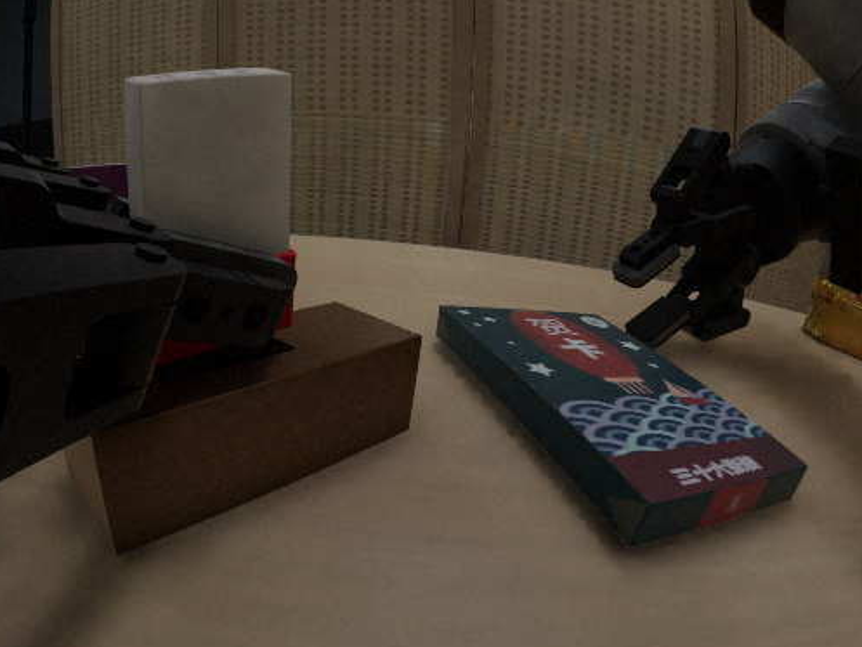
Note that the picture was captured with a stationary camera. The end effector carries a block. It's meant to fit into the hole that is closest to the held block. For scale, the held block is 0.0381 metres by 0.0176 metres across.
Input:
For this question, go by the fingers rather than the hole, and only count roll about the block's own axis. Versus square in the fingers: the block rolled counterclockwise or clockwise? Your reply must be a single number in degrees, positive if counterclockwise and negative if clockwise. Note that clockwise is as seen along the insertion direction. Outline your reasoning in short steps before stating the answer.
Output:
Across its lower end, its midline runs from (146, 347) to (277, 310)
Square in the fingers, that would run from (148, 351) to (273, 307)
So it's rolled about 6° clockwise
Answer: -6
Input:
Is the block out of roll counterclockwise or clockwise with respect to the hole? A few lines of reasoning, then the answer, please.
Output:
Across its lower end, its midline runs from (146, 347) to (277, 310)
Matched to the hole, that would run from (149, 352) to (272, 307)
So it's rolled about 7° clockwise
Answer: clockwise
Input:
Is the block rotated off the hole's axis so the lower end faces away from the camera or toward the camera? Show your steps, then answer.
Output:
If it were straight, the block would be seen about 70° from end-on
It's seen about 56° from end-on
Its upper end leans 70 - 56 = 14° toward the camera, so its lower end points away from the camera
Answer: away
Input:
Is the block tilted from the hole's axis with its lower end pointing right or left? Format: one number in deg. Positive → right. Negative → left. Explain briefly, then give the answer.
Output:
Lower end at (214, 328)
50 mm back along its center line: (208, 140)
If it were straight, that would be at (211, 134)
The difference has a component of 3.1 px left
At about 4.36 px/mm, that's 3.1 / 4.36 = 0.7 mm
Its upper end leans asin(0.7 / 50) = 1° that way, so its lower end points right
Answer: 1
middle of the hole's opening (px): (215, 353)
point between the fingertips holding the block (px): (228, 279)
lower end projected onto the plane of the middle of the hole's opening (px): (215, 352)
